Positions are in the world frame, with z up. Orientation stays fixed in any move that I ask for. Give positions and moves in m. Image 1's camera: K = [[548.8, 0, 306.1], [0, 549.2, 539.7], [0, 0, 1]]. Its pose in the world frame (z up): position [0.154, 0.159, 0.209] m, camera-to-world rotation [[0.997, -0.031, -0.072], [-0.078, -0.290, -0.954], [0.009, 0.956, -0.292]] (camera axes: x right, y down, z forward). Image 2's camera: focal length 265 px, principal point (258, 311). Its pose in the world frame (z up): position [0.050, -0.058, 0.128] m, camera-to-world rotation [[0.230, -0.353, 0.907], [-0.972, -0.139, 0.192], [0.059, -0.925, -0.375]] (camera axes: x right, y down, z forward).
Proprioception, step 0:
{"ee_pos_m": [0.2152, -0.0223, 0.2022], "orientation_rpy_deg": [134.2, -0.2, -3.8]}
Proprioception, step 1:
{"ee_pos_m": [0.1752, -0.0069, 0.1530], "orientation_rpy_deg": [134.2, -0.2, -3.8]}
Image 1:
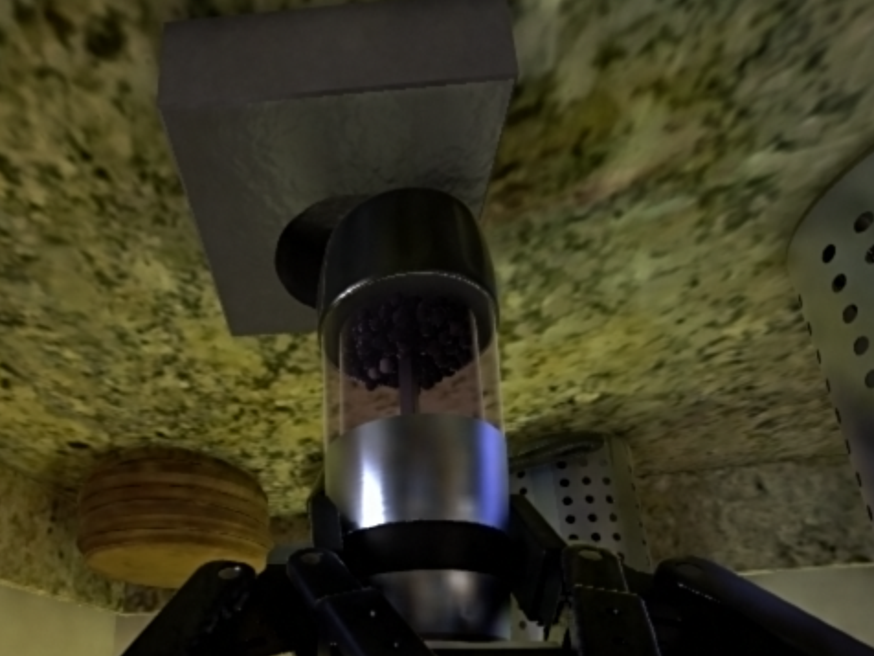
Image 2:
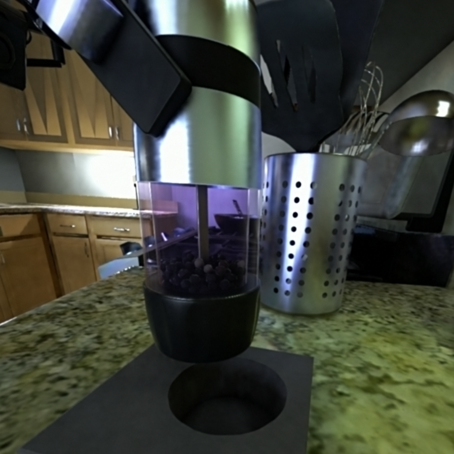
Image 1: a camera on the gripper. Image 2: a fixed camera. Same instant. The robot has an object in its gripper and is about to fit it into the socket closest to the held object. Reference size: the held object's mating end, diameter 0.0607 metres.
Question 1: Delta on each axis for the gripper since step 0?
[-0.0400, 0.0154, -0.0492]
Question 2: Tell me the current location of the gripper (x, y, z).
[0.1752, -0.0069, 0.1530]
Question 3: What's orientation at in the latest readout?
[134.2, -0.2, -3.8]
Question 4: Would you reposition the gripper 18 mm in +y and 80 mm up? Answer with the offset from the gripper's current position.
[0.0000, 0.0180, 0.0800]
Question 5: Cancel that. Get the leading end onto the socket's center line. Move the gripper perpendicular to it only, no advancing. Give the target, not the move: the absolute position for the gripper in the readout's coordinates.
[0.1576, -0.0275, 0.1530]
